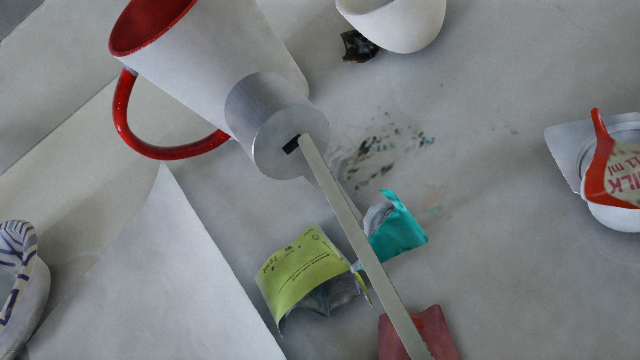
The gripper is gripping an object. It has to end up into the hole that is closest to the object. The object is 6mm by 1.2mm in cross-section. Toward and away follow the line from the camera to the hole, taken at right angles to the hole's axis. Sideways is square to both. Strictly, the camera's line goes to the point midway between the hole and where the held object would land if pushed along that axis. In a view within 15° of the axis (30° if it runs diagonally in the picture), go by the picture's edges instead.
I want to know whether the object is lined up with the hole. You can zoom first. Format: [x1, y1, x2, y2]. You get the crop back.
[260, 90, 380, 210]
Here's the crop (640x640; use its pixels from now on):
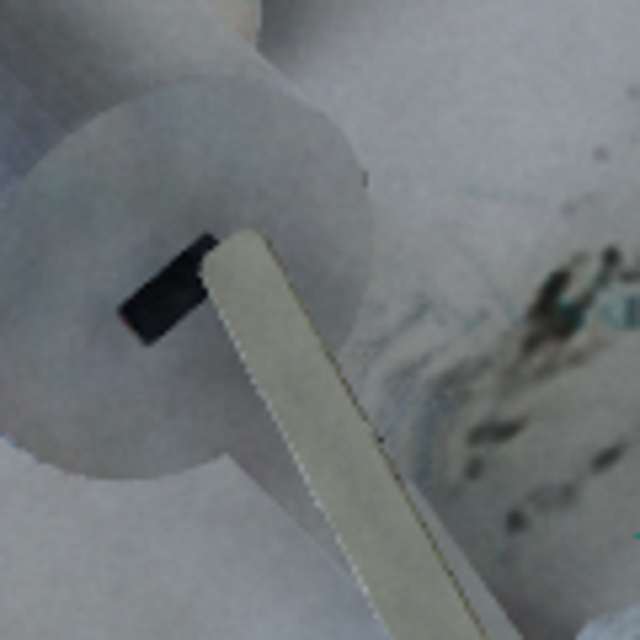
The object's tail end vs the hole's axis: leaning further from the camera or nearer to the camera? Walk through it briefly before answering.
Leading end at (226, 243)
30 mm back along its center line: (381, 531)
If it were straight, that would be at (411, 441)
The difference has a component of 58.9 px further from the camera
At about 9.95 px/mm, that's 58.9 / 9.95 = 5.9 mm
Its tail end leans asin(5.9 / 30) = 11° that way, so its leading end points nearer to the camera
=> Further
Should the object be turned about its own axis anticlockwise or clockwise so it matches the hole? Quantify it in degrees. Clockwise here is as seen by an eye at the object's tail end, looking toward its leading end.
Clockwise, 3°
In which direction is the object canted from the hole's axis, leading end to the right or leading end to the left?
Right
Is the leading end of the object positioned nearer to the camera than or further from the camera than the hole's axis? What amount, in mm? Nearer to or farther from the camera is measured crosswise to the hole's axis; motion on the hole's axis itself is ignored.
Nearer, 2.3 mm
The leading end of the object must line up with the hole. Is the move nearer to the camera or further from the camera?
Further
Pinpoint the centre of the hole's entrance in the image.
(177, 290)
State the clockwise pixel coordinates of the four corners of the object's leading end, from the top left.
(192, 261), (253, 219), (259, 226), (199, 268)
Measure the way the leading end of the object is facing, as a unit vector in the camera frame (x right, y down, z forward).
[-0.39, -0.74, 0.55]
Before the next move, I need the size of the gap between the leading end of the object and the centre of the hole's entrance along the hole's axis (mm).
2.7 mm
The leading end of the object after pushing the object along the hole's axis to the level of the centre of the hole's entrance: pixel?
(211, 228)
